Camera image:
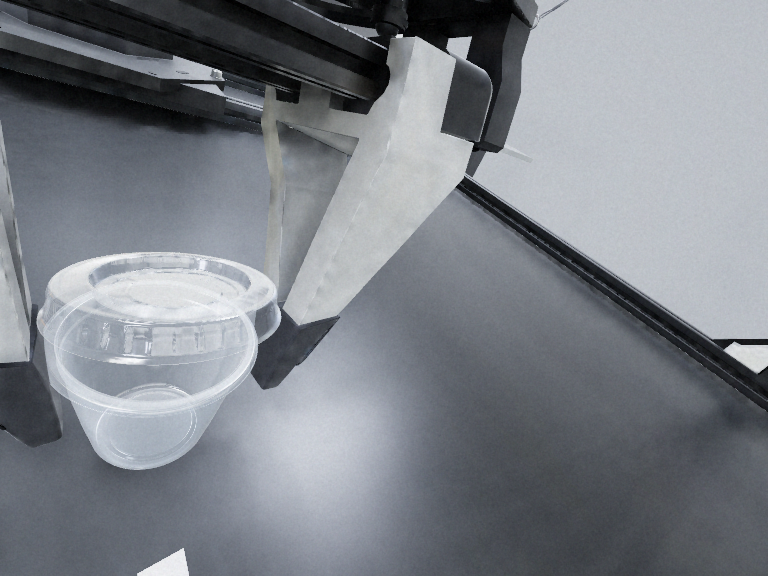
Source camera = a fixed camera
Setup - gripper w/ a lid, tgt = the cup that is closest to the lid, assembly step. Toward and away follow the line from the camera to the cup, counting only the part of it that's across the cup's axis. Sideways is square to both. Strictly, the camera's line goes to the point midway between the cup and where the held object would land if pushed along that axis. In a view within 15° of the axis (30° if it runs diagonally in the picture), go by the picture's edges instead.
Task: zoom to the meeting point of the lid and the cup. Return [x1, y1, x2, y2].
[0, 126, 450, 576]
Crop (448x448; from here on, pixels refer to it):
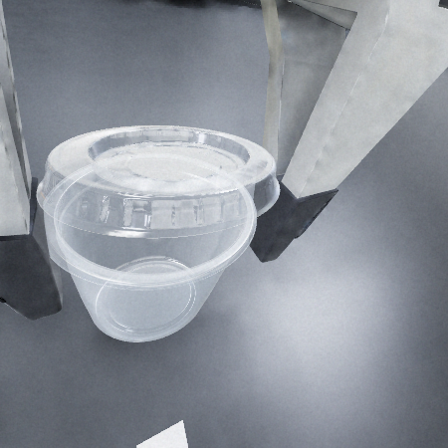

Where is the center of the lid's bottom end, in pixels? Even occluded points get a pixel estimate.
(175, 182)

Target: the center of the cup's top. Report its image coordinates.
(162, 206)

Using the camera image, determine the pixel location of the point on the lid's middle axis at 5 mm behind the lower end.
(176, 162)

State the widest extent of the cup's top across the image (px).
222 px

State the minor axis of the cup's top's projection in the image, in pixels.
134 px

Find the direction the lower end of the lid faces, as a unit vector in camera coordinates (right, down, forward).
[-0.20, 0.93, 0.31]

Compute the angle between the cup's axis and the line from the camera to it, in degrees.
46°

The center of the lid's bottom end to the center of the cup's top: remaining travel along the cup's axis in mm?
7 mm

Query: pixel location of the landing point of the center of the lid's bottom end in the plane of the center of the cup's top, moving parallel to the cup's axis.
(172, 204)

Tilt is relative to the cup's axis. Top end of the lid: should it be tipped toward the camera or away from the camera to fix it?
toward

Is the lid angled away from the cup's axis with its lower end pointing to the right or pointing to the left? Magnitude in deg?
Right, 5°

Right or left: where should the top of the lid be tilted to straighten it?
right

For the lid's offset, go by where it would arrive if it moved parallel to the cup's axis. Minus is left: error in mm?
2 mm

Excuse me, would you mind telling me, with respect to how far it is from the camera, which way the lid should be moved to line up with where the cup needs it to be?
Nearer the camera

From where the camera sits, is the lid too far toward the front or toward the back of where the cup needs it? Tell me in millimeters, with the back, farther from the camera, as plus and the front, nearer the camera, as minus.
+1 mm
